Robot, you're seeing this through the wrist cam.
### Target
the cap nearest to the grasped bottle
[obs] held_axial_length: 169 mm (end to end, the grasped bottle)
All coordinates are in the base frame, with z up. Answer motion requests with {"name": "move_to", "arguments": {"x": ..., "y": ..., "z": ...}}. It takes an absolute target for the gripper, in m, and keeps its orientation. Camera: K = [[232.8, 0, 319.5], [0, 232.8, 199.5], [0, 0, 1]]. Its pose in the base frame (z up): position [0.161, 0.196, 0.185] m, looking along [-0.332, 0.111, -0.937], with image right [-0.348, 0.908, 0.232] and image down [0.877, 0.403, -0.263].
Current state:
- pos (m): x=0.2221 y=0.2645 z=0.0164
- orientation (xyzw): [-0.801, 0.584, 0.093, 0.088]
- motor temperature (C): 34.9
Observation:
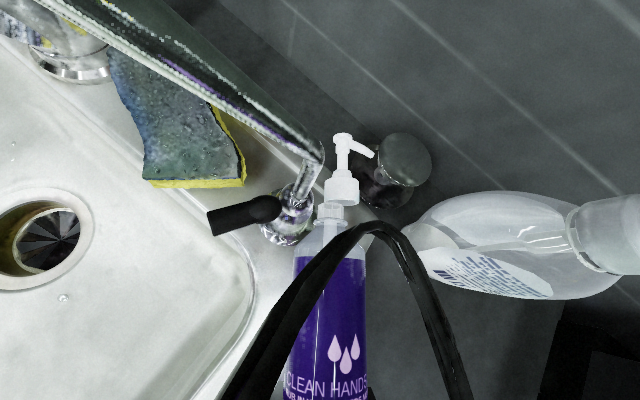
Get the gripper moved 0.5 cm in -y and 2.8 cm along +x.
{"name": "move_to", "arguments": {"x": 0.2501, "y": 0.2595, "z": 0.0164}}
